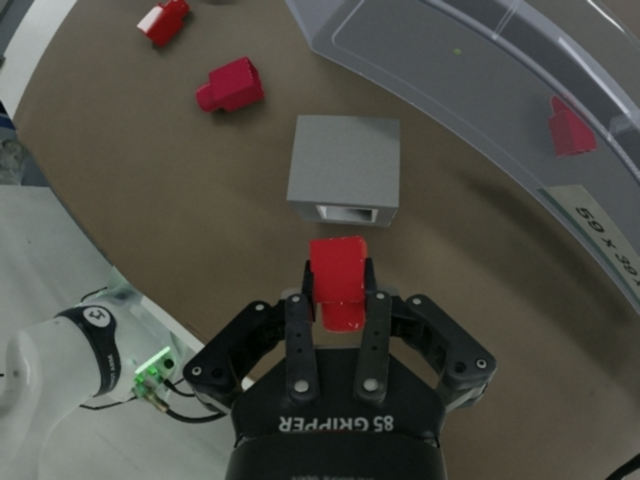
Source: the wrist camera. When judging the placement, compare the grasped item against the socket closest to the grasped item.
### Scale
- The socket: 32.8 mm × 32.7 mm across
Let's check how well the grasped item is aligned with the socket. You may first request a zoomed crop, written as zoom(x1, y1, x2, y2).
zoom(230, 170, 450, 390)
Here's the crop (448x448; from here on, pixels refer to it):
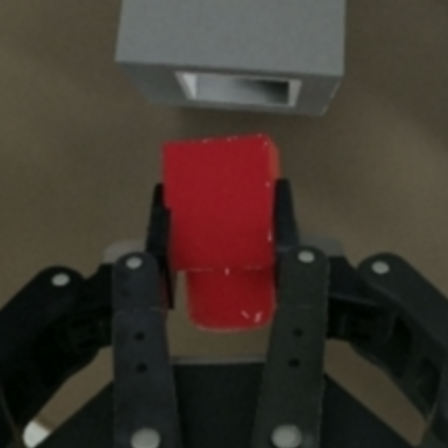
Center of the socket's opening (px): (239,90)
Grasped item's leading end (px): (223,146)
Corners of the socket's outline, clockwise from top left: (182,73), (293,81), (288,105), (193,98)
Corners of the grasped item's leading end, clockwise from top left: (160,142), (267,133), (278,150), (187,157)
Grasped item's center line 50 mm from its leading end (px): (230,305)
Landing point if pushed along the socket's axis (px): (228,91)
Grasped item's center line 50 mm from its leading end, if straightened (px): (208,304)
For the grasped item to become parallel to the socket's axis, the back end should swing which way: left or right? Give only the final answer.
Left
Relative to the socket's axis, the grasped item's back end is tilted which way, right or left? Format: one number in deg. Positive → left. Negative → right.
-8
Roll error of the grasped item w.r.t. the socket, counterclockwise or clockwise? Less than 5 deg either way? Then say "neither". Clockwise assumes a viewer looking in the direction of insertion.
Counterclockwise
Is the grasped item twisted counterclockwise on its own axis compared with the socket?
Yes
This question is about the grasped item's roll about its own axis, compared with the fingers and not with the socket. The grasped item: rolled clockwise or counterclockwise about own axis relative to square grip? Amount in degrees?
Counterclockwise, 9 deg
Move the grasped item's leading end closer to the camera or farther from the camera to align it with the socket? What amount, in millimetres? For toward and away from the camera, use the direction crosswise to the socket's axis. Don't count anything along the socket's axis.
Hard to tell from this view: somewhere between 5 mm closer and 7 mm farther. A closer look or another angle would help.
